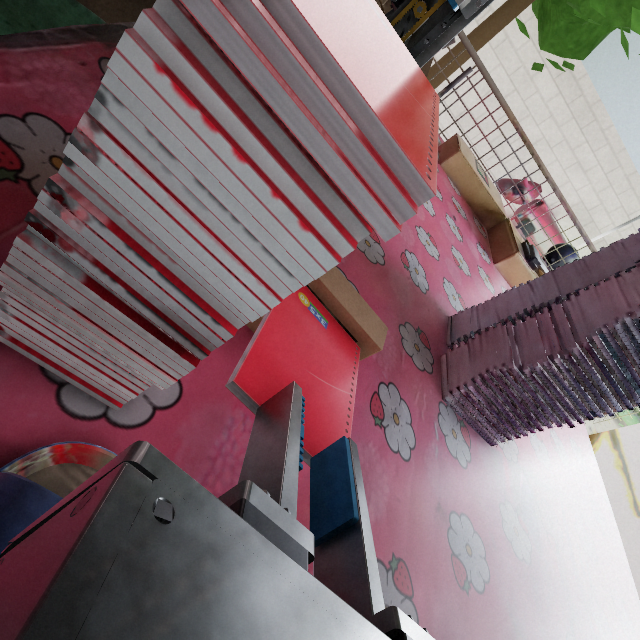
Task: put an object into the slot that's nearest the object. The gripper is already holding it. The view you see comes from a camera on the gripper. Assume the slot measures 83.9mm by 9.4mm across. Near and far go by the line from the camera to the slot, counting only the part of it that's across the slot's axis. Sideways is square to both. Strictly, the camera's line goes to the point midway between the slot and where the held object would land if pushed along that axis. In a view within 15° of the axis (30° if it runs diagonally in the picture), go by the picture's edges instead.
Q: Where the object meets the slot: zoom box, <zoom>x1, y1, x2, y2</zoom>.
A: <zoom>190, 210, 420, 440</zoom>
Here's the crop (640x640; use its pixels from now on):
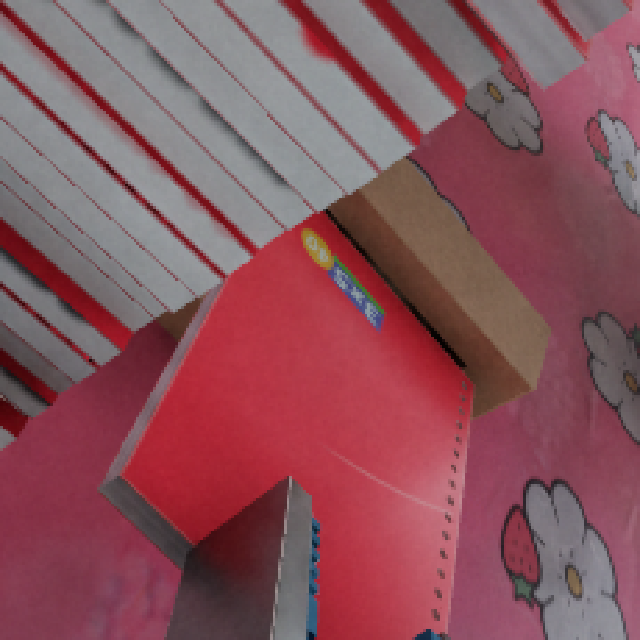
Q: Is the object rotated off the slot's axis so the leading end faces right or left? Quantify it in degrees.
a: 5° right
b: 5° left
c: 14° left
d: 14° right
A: b
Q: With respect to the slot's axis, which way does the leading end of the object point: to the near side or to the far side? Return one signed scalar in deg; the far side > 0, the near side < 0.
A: 9
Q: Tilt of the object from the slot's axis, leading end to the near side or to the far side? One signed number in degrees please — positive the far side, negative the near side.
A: 9
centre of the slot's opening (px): (358, 264)
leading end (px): (375, 286)
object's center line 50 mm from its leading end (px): (346, 388)
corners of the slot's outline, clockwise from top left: (241, 157), (265, 139), (467, 366), (442, 379)
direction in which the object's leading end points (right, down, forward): [0.15, -0.48, 0.86]
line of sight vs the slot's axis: 37°
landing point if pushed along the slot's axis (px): (379, 280)
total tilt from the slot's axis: 10°
